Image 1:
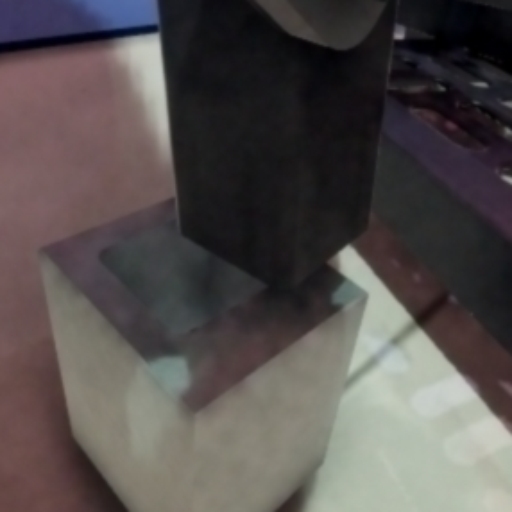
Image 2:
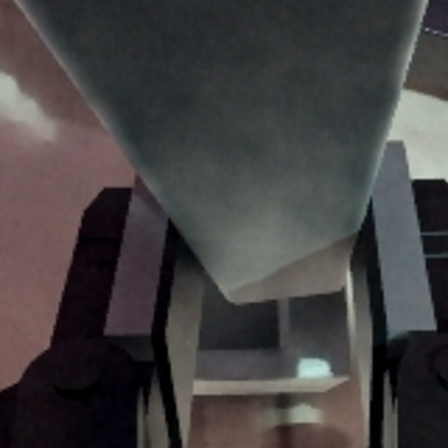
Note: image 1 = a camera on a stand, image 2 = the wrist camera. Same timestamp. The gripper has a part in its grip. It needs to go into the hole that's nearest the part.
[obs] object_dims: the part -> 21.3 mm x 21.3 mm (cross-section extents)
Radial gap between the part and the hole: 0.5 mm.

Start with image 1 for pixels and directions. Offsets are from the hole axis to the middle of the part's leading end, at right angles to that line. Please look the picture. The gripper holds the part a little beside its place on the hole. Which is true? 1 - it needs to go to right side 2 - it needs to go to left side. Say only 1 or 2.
2
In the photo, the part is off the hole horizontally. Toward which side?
The right side
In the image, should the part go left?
Yes
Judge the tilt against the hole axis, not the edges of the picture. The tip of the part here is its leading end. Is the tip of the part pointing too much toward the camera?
Yes
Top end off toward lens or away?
away
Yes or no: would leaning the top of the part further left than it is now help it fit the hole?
no
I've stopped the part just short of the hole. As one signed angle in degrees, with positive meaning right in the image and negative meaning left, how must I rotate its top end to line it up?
5°
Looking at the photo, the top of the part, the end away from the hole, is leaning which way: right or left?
left
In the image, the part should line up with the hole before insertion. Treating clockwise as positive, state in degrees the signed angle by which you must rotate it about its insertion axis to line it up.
+5°
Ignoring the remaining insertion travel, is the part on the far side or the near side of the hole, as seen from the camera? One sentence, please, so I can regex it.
It is on the near side.
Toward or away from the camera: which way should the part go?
Away from the camera
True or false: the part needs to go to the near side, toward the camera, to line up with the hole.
False
